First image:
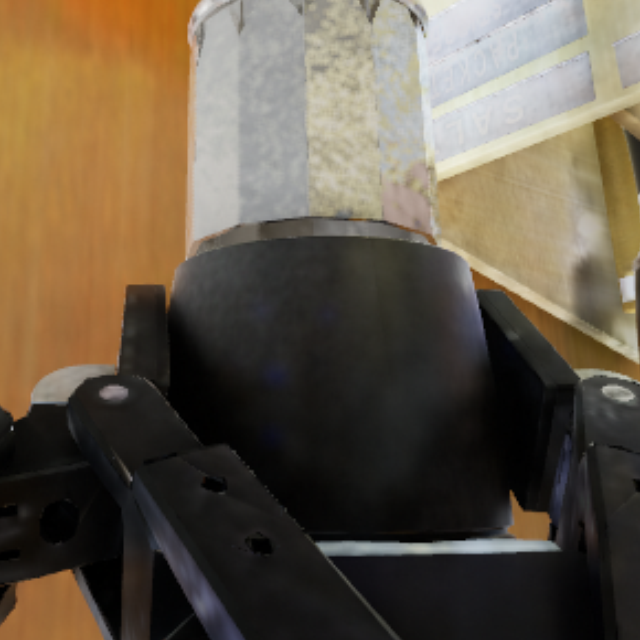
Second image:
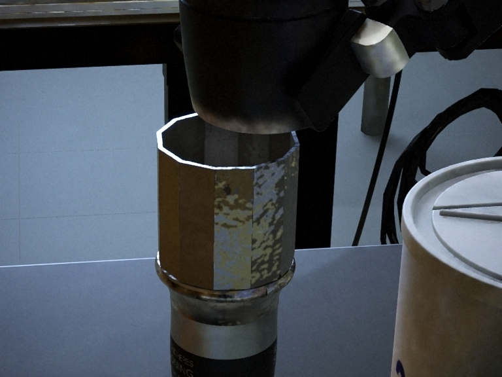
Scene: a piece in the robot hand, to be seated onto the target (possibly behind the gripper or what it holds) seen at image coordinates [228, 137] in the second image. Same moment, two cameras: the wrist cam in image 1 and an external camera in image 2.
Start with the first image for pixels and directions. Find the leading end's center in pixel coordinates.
[319, 269]

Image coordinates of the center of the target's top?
[312, 257]

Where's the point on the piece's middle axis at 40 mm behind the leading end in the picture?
[328, 510]

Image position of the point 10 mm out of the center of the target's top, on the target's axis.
[314, 307]

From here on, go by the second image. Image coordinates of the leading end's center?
[263, 103]

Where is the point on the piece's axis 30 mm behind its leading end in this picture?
[263, 24]

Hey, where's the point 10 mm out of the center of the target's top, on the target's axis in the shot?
[228, 111]

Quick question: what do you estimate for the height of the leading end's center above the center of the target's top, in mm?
7.6 mm

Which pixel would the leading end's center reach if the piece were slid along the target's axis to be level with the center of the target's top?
[263, 123]

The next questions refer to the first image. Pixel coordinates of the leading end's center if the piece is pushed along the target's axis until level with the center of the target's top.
[317, 229]

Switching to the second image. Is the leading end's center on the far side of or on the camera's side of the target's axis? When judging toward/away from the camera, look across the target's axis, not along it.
far side

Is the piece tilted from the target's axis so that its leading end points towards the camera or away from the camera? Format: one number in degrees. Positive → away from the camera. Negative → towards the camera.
2

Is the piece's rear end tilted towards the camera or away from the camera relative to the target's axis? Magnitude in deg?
towards, 2 degrees

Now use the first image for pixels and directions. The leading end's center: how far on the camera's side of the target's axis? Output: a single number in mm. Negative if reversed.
18.3

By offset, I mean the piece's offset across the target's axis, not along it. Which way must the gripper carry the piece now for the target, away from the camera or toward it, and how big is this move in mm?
Away from the camera, 18.3 mm.

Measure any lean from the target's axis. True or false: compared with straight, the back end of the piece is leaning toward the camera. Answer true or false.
false
